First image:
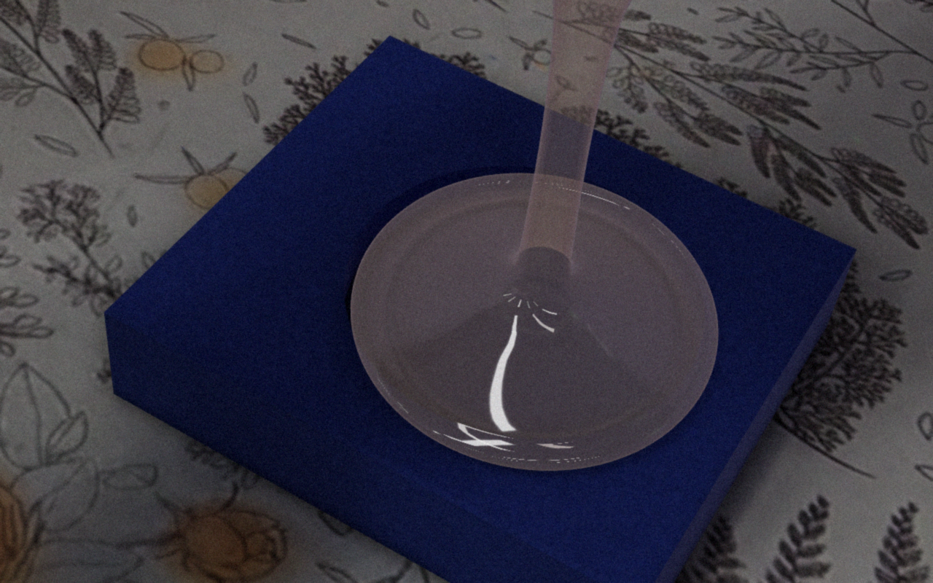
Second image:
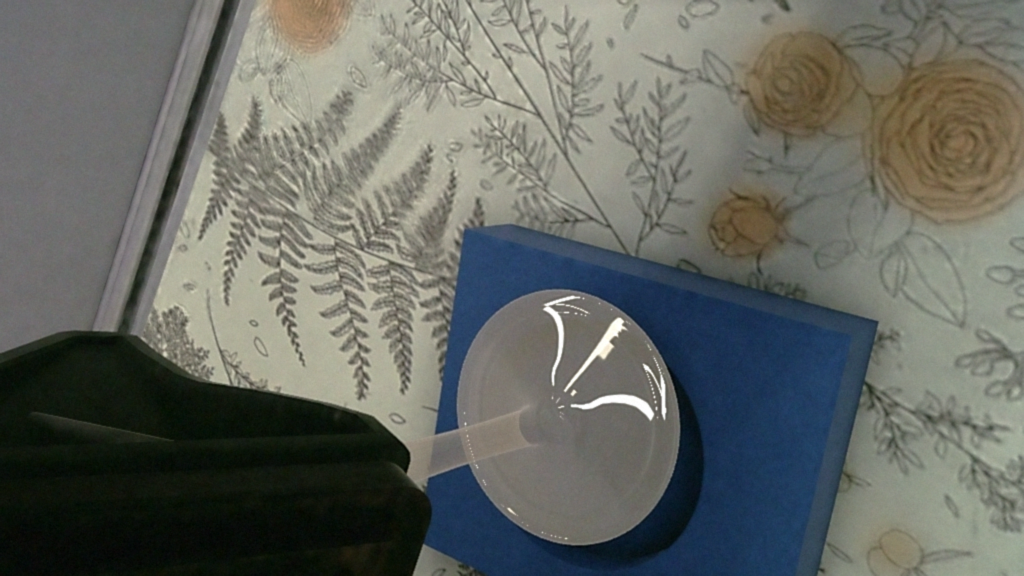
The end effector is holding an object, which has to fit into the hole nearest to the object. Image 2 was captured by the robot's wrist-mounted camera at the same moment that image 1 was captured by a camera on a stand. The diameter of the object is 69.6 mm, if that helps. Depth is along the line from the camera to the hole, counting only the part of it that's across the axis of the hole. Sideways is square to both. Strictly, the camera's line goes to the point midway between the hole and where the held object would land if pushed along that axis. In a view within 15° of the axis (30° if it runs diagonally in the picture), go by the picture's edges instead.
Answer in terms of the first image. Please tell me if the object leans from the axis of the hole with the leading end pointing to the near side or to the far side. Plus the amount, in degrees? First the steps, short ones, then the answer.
If it were straight, the object would be seen about 41° from end-on
It's seen about 38° from end-on
Its back end leans 41 - 38 = 3° to the near side, so its leading end points to the far side
=> Far side, 3°
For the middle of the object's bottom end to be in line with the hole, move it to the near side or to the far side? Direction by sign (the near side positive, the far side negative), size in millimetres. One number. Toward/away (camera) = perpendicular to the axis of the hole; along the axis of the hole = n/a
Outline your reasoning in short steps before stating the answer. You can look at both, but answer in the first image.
The first image: leading end at x=534, y=317, hole at x=525, y=292
The second image: leading end at x=564, y=416, hole at x=583, y=445
Let g be the gap along the axis, d the offset away from the first image's camera, and s the offset to the right in the first image
s ≈ 2.6 mm
In the first image it looks -4.3 mm out along the axis: 0.67 g + 0.74 d = -4.3
In the second image it looks -9.3 mm across the axis (down is positive): 0.94 d - 0.33 s = -9.3
Solving: g = 3.5 mm, d = -9.0 mm
=> -9.0
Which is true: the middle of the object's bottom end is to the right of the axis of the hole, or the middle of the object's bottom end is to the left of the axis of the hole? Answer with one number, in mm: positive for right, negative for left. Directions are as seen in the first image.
2.6
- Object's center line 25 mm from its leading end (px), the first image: x=549, y=232
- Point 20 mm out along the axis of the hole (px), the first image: x=537, y=221
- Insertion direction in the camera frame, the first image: [-0.09, 0.66, 0.74]
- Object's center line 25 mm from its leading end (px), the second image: x=514, y=431
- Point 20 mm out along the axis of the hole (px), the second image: x=546, y=463
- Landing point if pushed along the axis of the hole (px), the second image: x=570, y=413
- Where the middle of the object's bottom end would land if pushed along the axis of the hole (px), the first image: x=532, y=329
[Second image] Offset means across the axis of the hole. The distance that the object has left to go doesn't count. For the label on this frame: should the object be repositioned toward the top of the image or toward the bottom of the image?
Bottom
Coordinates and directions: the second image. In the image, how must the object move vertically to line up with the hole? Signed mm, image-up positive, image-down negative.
-9.3 mm
